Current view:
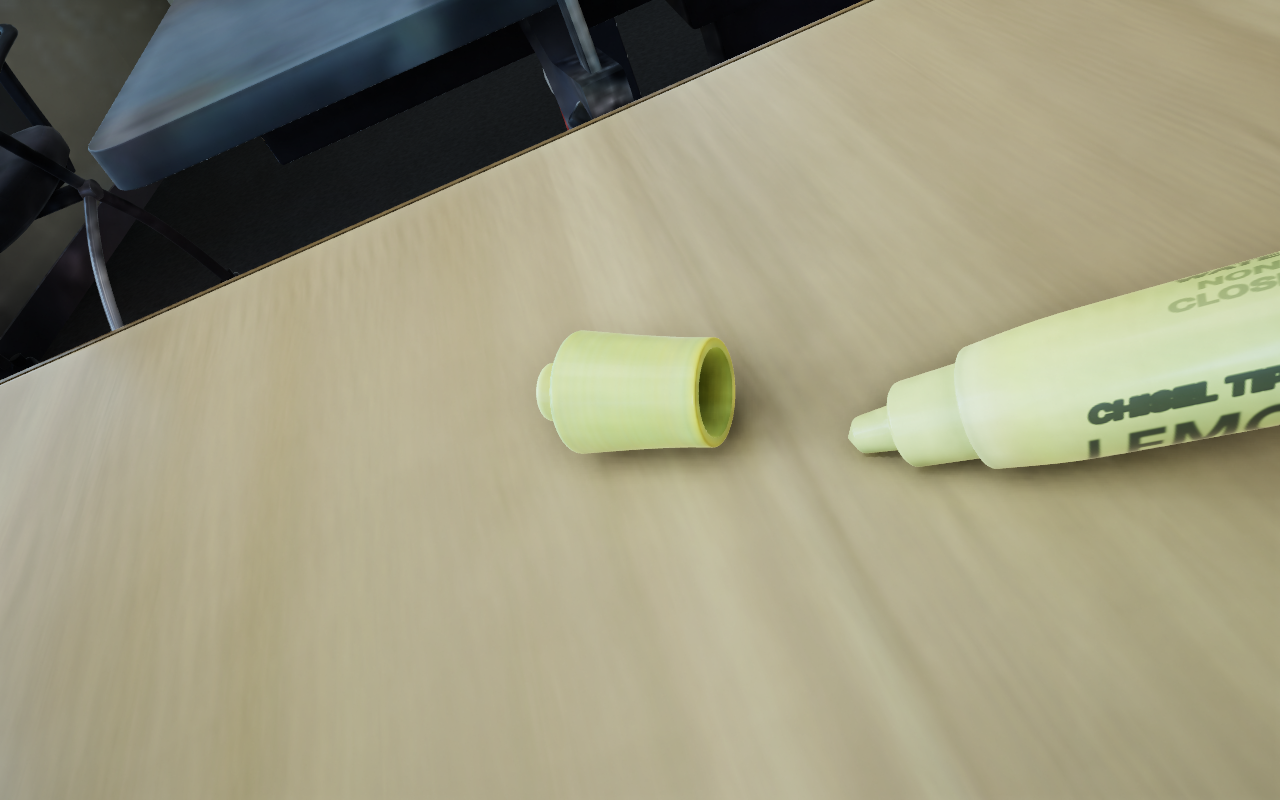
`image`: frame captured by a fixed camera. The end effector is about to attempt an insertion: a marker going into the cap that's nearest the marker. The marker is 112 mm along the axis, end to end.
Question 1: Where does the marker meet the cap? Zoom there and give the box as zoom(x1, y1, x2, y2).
zoom(590, 180, 1160, 750)
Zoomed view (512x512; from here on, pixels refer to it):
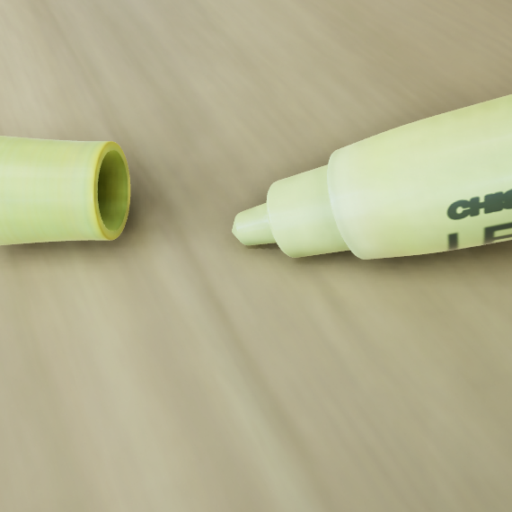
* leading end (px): x=231, y=231
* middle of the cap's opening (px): x=113, y=190
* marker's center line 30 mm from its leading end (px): x=431, y=185
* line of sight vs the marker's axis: 63°
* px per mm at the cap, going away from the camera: 2.4
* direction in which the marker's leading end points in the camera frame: [-0.75, 0.23, 0.62]
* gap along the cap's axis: 17.4 mm
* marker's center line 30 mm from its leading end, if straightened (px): x=445, y=236
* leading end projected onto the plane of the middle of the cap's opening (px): x=126, y=229
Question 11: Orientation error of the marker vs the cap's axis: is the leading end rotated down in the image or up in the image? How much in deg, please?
down, 13°
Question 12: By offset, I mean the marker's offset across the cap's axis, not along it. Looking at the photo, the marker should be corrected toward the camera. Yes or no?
Yes
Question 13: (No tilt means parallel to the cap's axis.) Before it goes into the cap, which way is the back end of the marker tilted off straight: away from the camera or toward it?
The back end is tilted 14° toward the camera.
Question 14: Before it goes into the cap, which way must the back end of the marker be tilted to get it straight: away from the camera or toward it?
The back end must be tilted 14° away from the camera.
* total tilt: 19°
